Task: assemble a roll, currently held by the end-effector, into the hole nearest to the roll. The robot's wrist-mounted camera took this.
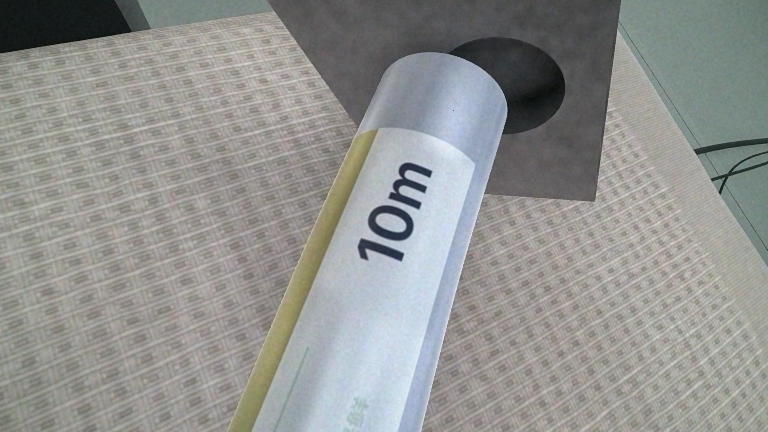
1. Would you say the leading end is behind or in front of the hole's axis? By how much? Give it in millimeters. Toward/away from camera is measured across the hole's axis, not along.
In front, 3 mm
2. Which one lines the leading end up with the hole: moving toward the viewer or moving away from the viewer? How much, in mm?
Away, 3 mm
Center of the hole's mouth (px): (494, 93)
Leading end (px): (441, 103)
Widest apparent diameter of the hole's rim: 132 px
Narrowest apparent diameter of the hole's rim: 97 px
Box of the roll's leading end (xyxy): [381, 48, 508, 144]
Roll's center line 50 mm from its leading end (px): (385, 260)
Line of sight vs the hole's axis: 46 degrees
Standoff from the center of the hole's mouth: 11 mm
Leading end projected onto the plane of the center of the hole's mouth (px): (451, 74)
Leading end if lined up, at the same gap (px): (486, 122)
